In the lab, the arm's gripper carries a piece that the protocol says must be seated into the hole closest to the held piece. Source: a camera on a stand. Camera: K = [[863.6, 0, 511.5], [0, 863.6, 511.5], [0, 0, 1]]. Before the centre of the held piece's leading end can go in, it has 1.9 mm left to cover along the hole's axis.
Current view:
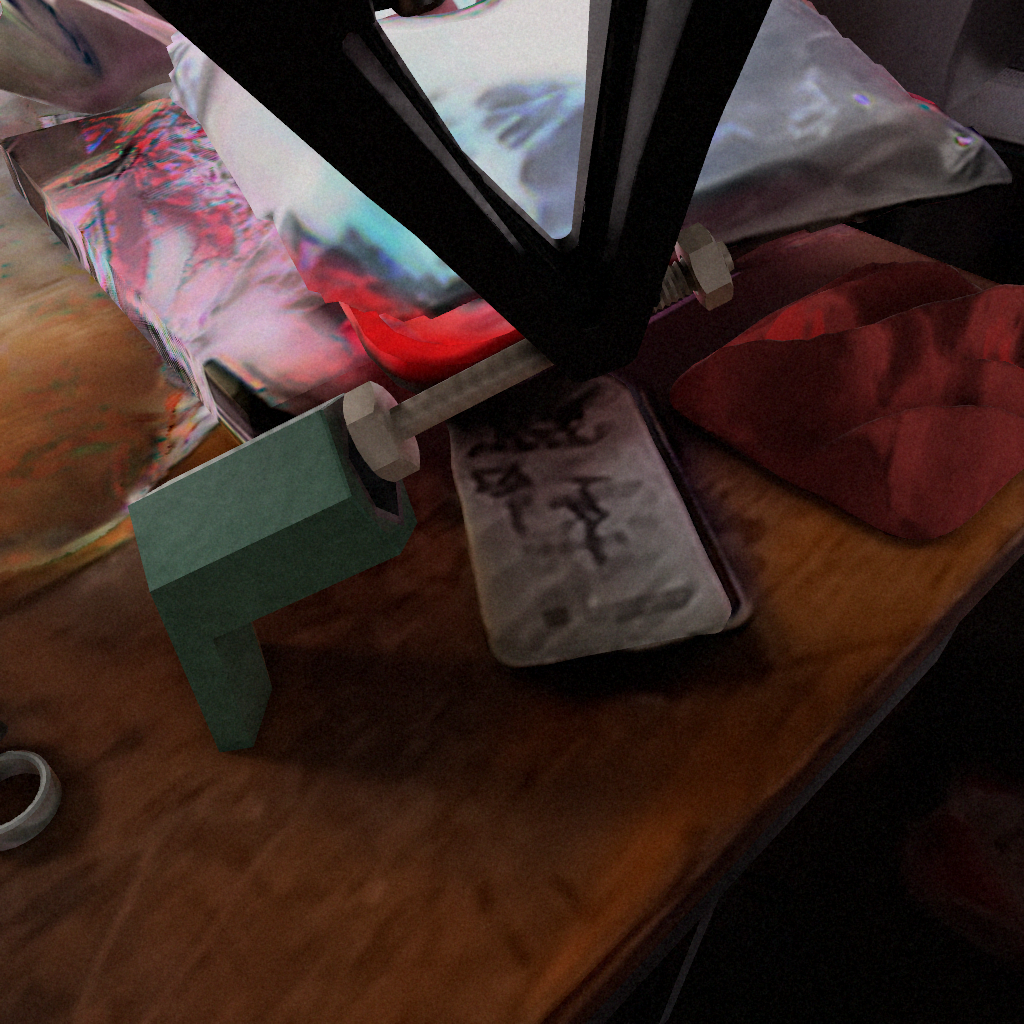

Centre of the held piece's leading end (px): [366, 440]
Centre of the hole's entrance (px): [373, 470]
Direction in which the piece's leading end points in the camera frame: [-0.89, 0.43, 0.18]
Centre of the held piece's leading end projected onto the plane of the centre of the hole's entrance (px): [356, 445]
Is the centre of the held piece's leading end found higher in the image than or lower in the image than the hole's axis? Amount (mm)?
5.0 mm higher
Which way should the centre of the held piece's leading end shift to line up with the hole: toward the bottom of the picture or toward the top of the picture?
Down
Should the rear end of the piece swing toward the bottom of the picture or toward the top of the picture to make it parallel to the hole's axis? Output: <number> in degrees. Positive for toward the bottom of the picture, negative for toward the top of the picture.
1
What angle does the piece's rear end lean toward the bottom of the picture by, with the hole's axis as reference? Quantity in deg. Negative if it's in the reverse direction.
-1
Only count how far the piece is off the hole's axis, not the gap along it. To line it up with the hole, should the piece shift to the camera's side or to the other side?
the other side
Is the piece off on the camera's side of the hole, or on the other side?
the camera's side
